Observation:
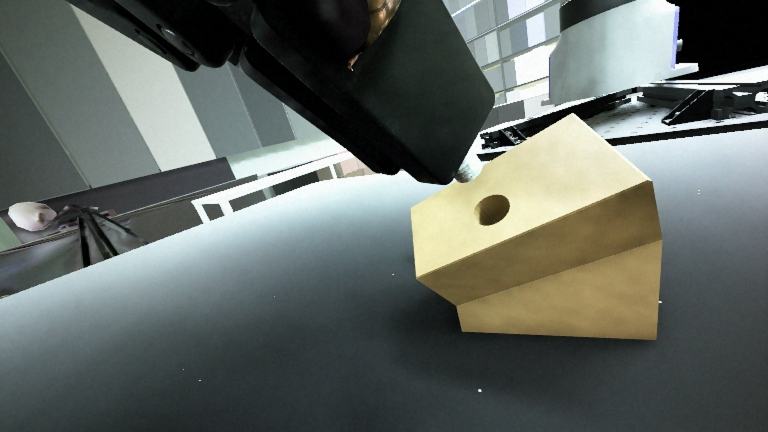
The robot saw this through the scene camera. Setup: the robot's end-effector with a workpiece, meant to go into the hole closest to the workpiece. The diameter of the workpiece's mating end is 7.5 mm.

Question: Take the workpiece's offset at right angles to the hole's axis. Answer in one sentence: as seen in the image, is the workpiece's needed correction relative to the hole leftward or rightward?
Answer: Its needed correction is leftward.
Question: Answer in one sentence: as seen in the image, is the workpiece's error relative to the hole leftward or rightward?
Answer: Its error is rightward.
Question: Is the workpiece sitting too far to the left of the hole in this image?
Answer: No
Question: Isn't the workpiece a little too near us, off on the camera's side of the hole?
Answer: Yes
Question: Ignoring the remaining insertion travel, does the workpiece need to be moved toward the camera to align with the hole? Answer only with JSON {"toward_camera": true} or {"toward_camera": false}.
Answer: {"toward_camera": false}
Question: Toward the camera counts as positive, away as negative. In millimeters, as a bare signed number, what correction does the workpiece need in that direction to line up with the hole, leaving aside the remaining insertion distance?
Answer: -1
